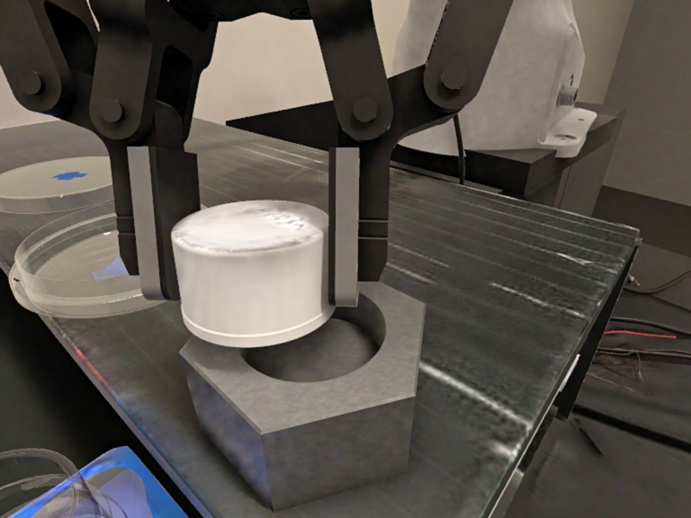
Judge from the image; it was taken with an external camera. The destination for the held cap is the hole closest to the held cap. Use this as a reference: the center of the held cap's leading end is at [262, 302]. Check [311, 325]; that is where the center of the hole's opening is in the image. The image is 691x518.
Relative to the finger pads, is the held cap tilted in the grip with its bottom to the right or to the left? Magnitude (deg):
Left, 1°

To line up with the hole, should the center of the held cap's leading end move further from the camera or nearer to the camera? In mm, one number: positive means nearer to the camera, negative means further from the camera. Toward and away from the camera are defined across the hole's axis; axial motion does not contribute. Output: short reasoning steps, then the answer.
Bottom at [262, 302], hole at [311, 325]
Gap along the axis ≈ 7.7 mm
Pushed straight in, it lands at [265, 324]
Its miss has a component of 6.4 px further from the camera
Scale that way ≈ 2.28 px/mm
Offset = 6.4 / 2.28 = 2.8 mm
Answer: 2.8

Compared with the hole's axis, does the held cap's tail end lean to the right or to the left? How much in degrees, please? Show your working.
Bottom at [262, 302]
20 mm back along its center line: [255, 234]
If it were straight, that would be at [253, 237]
The difference has a component of 2.1 px to the right
At about 4.08 px/mm, that's 2.1 / 4.08 = 0.5 mm
Its tail end leans asin(0.5 / 20) = 1° that way, so its bottom points to the left
Answer: Right, 1°

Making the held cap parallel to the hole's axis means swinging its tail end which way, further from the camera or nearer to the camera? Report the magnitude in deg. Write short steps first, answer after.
If it were straight, the held cap would be seen about 54° from end-on
It's seen about 60° from end-on
Its tail end leans 60 - 54 = 6° further from the camera, so its bottom points nearer to the camera
Answer: Nearer, 6°

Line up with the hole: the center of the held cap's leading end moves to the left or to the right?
Right

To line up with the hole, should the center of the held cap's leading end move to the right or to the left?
Right

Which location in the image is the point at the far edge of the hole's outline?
[304, 283]

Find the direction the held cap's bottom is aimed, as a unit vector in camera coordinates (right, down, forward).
[0.00, 0.91, 0.42]
